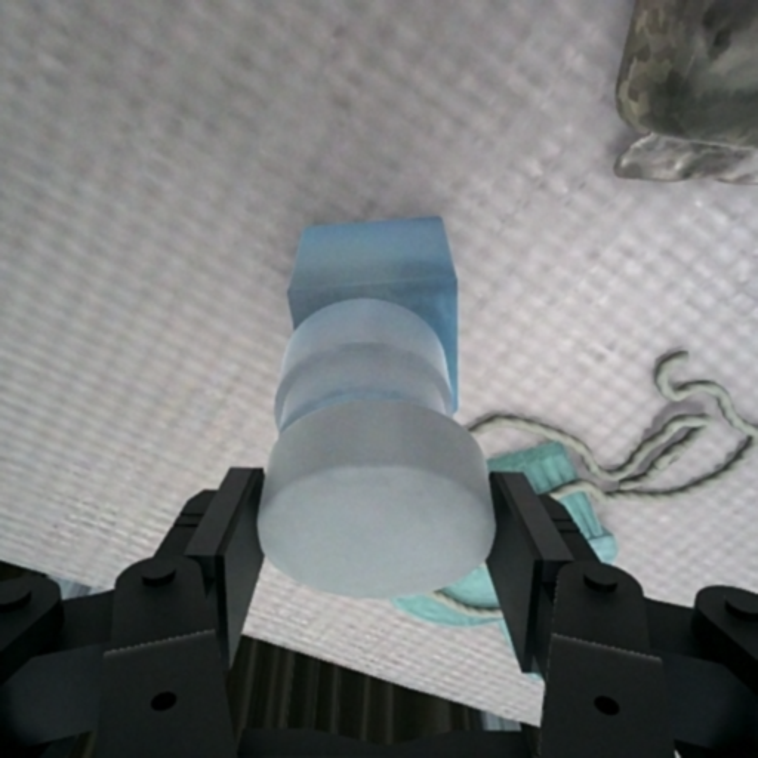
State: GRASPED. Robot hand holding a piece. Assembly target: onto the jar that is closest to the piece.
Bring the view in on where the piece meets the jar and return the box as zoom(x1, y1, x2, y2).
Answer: zoom(130, 190, 550, 610)
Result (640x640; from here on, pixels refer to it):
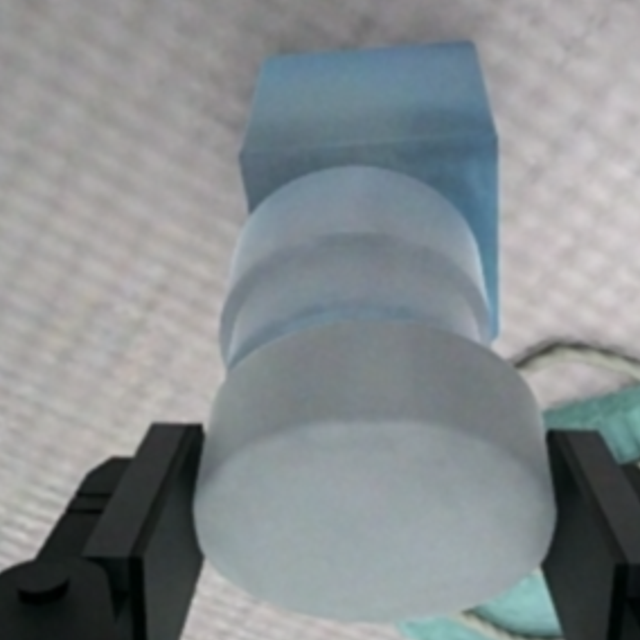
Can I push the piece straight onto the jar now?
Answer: Not yet. Tilt the piece's rear end 7.2° towards the camera, pivoting on its leading end. Move the piece 3 mm left and 8 mm away from the camera. Then guide it straight on.
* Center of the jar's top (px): (355,406)
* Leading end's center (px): (375,433)
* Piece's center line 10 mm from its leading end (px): (374,487)
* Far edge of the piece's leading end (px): (374,525)
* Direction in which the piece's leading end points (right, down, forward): [0.01, -0.68, 0.73]
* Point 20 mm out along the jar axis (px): (354,495)
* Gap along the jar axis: 15 mm
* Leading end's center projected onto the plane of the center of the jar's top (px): (374,369)
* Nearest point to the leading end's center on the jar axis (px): (354,470)
